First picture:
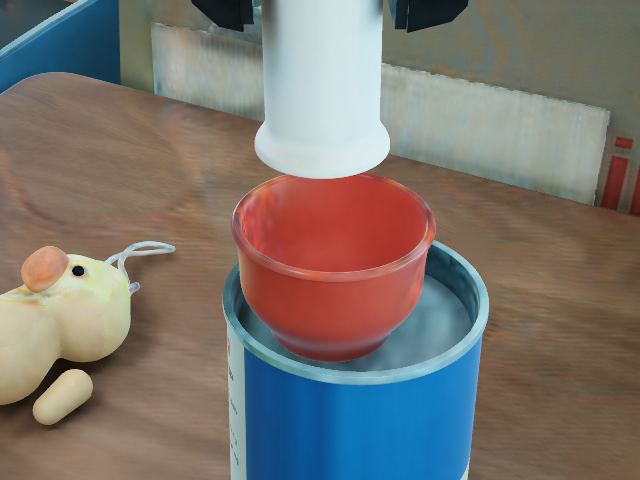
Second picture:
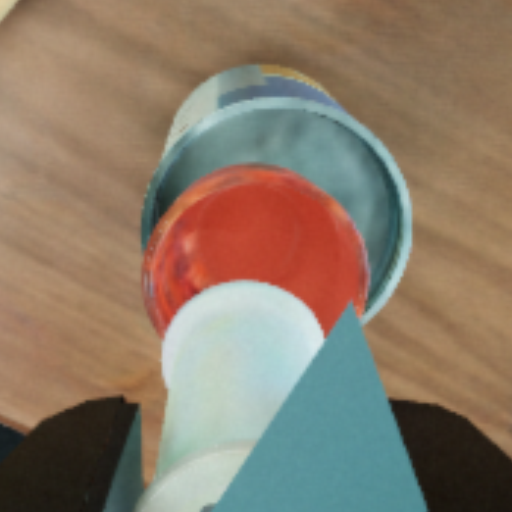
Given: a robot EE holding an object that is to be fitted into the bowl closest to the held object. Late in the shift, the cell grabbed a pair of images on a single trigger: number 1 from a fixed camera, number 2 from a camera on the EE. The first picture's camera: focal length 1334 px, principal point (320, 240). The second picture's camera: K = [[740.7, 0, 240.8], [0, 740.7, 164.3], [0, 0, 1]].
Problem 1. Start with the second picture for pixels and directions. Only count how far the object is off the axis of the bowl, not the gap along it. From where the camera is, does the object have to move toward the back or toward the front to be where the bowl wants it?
front
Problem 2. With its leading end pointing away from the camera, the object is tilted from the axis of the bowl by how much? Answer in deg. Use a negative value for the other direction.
1
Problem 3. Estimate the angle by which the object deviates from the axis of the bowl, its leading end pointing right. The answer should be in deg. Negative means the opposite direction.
1
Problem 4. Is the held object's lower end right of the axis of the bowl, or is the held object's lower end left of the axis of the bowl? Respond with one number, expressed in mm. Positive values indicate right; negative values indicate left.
-3.5
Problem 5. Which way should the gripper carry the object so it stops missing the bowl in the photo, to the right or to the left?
It should carry it to the right.
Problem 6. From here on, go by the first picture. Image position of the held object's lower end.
(322, 146)
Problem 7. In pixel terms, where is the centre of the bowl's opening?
(333, 218)
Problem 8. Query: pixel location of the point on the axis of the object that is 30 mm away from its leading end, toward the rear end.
(322, 17)
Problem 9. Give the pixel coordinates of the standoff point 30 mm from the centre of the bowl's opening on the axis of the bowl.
(336, 101)
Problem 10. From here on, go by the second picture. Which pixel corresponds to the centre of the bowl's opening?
(256, 283)
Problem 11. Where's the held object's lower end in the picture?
(244, 357)
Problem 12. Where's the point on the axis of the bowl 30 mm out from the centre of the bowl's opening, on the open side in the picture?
(264, 355)
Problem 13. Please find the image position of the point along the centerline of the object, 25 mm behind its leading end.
(246, 439)
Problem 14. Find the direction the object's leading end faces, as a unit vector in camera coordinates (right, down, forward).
[-0.01, -0.23, 0.97]
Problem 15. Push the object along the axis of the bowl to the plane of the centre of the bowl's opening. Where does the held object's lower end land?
(240, 305)
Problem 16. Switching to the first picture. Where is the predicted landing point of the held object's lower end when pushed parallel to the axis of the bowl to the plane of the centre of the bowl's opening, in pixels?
(320, 230)
